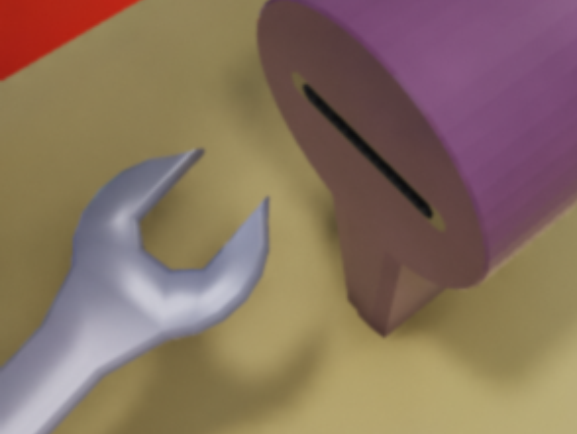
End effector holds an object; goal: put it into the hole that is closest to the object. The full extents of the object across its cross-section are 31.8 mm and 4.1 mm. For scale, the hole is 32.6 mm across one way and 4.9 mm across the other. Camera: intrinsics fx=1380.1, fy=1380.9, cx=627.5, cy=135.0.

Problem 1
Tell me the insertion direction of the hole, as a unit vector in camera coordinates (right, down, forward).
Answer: [0.68, -0.55, 0.48]

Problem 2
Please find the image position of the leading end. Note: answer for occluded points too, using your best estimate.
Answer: [238, 173]

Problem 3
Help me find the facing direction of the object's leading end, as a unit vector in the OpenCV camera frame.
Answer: [0.60, -0.73, 0.34]

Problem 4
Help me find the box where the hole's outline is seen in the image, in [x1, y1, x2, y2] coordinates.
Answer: [303, 84, 432, 218]

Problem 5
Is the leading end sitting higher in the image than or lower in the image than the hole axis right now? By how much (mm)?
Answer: 9.1 mm higher

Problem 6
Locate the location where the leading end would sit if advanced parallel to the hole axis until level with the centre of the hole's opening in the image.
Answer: [310, 123]

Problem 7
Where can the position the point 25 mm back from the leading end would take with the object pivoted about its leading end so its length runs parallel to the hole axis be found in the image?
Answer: [110, 260]

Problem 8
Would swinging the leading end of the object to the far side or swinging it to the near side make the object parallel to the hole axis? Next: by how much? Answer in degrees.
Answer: 7 degrees to the far side

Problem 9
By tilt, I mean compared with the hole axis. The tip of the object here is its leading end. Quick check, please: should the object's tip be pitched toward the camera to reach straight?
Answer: No

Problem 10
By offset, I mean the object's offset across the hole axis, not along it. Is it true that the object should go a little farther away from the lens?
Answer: No

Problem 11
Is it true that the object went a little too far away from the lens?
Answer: Yes

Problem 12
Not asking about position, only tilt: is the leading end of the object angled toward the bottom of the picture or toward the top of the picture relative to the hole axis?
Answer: up

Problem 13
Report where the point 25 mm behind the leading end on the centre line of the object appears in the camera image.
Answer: [131, 286]

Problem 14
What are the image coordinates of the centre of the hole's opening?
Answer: [366, 150]
